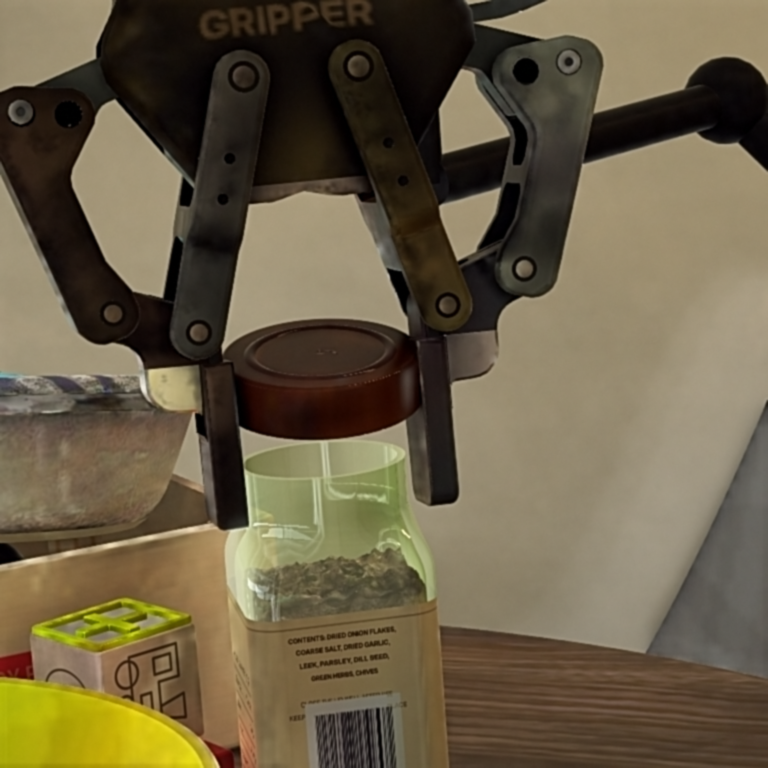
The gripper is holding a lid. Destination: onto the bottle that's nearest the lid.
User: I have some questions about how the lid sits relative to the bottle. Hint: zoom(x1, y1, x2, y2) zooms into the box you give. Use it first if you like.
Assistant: zoom(120, 260, 500, 640)
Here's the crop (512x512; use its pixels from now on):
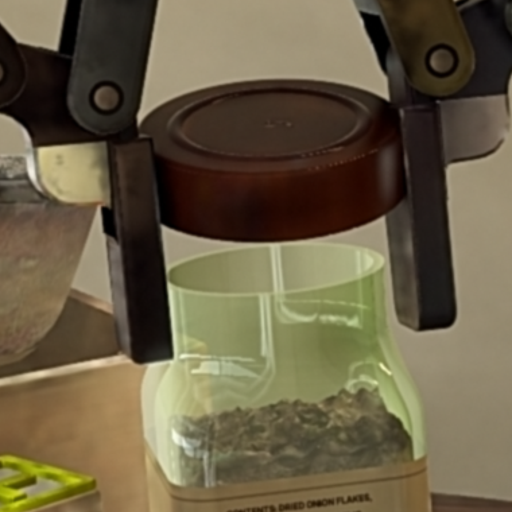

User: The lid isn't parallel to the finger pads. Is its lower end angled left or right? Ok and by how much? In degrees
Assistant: 0°

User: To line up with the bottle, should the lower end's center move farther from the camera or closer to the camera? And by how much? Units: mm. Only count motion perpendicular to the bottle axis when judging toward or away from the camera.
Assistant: 8.2 mm closer

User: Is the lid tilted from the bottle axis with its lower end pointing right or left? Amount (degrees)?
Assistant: 1° left

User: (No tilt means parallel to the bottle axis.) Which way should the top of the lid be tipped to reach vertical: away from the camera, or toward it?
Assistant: away

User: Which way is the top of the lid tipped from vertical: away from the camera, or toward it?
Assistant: toward
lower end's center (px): (273, 191)
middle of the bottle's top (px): (269, 268)
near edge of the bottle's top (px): (271, 295)
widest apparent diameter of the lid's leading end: 268 px
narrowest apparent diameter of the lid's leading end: 100 px
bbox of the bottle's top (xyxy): [155, 242, 384, 296]
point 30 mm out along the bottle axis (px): (255, 91)
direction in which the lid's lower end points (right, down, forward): [0.04, 0.93, 0.37]
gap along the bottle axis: 11.3 mm
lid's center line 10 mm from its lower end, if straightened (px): (268, 132)
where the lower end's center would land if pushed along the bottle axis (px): (278, 256)
